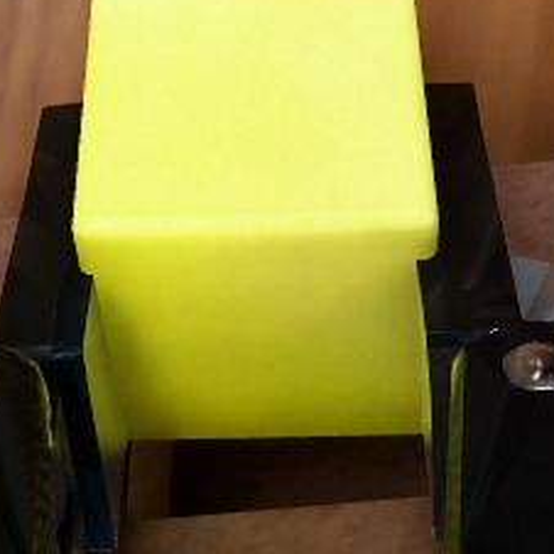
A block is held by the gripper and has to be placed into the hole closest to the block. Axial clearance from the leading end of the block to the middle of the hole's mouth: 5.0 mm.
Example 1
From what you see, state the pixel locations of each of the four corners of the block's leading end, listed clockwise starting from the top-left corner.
(127, 190), (410, 183), (436, 441), (108, 446)
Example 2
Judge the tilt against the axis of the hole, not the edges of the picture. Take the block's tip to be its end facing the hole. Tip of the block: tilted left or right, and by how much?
Left by 5°
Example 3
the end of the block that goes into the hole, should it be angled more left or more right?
right
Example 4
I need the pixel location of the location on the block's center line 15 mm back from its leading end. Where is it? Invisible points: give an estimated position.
(264, 200)
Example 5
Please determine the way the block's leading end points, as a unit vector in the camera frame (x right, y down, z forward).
[0.06, 0.76, 0.65]
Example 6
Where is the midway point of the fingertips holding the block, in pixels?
(263, 175)
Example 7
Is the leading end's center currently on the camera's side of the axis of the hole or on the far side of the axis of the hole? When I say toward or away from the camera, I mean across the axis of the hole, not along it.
Far side
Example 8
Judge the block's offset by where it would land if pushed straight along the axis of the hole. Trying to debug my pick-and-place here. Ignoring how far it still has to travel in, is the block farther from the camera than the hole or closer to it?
Farther
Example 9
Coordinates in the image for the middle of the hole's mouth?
(299, 370)
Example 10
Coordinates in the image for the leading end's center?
(269, 305)
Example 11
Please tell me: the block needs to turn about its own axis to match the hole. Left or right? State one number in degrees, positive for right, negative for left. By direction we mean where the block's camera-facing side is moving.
0
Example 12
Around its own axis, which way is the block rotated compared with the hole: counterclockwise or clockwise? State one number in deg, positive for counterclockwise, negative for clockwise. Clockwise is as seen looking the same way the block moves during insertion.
0
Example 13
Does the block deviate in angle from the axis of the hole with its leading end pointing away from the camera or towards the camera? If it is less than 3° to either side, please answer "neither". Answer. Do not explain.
Away
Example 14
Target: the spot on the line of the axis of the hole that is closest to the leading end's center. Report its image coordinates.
(291, 330)
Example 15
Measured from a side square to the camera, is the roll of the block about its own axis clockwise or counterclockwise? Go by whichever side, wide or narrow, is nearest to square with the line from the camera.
Clockwise
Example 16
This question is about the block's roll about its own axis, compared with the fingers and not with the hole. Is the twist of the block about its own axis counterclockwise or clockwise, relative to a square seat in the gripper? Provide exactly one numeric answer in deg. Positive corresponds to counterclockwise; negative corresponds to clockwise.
0
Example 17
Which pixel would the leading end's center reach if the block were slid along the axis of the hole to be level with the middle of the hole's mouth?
(277, 345)
